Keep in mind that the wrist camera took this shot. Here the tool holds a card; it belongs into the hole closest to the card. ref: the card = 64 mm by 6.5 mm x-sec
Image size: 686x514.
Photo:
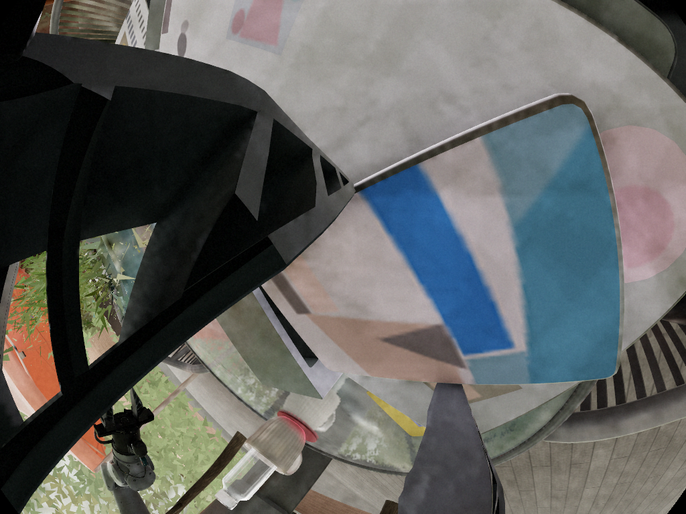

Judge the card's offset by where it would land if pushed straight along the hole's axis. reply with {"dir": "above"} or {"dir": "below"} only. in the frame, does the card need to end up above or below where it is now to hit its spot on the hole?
{"dir": "above"}
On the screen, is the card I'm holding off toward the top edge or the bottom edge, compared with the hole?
bottom
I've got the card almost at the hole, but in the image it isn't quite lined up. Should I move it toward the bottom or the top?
top
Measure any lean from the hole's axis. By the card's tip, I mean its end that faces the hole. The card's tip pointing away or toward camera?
away
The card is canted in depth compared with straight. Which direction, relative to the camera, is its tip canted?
Away from the camera
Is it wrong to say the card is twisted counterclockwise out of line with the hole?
No
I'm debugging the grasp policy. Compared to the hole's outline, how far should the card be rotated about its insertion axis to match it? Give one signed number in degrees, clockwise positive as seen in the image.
6°
